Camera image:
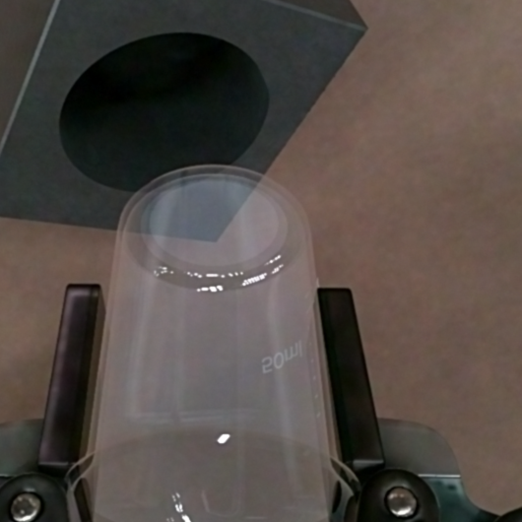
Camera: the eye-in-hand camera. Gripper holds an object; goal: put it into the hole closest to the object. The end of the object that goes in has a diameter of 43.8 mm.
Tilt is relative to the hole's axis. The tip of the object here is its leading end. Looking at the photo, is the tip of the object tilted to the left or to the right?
To the right.

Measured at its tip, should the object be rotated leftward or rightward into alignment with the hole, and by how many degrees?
Leftward, 14°

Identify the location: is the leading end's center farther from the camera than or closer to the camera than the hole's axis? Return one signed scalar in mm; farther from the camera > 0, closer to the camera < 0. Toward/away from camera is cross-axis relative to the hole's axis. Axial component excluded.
+19

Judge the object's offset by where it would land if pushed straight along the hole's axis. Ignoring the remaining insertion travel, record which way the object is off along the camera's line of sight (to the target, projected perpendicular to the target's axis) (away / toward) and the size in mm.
Away, 19 mm

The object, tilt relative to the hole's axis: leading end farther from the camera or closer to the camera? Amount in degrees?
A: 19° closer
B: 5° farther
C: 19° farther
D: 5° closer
B

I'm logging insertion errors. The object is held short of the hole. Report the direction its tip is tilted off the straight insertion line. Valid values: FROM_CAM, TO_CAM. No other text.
FROM_CAM

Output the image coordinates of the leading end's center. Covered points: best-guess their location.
(214, 224)

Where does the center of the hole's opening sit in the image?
(167, 120)

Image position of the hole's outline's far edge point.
(188, 186)

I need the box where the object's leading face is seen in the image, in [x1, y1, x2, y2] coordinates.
[124, 160, 303, 278]

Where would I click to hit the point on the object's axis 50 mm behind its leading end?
(211, 434)

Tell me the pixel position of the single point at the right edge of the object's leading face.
(303, 213)

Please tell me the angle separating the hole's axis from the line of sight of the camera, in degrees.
44°

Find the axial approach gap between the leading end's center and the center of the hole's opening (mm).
18 mm

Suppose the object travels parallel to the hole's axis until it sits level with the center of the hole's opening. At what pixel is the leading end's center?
(196, 168)

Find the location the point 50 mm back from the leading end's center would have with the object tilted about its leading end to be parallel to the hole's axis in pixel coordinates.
(280, 432)
